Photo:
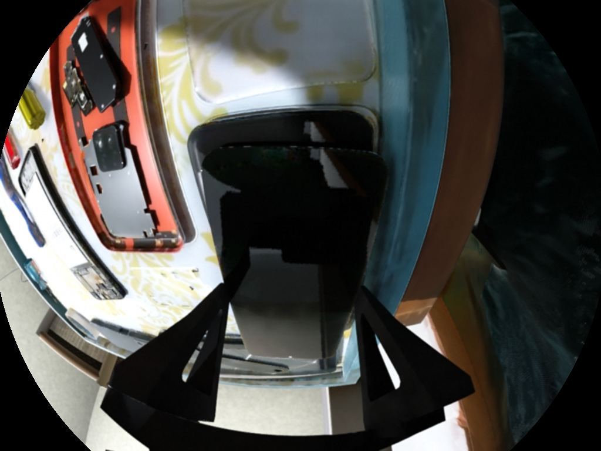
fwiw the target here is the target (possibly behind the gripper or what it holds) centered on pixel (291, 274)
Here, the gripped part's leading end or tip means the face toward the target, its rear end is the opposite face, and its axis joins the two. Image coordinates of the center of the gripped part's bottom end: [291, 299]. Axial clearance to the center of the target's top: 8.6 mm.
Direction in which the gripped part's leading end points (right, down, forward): [0.01, -0.51, 0.86]
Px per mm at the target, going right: 1.8
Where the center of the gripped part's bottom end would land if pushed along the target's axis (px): [291, 287]
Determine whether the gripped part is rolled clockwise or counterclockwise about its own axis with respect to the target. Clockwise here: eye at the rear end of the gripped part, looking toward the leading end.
Clockwise
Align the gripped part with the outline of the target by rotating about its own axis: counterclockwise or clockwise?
Counterclockwise
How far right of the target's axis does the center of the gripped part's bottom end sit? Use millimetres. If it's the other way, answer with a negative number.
0
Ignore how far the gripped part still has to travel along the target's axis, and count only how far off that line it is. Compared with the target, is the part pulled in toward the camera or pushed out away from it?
Pushed out
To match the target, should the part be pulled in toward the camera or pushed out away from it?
Pulled in
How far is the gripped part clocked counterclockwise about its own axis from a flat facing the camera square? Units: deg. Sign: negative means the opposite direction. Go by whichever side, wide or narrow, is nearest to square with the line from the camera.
+1
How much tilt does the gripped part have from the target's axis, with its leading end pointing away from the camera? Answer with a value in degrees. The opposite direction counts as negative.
+4
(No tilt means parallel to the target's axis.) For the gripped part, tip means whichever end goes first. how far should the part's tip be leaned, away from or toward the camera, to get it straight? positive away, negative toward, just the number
-4°
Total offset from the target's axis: 12 mm
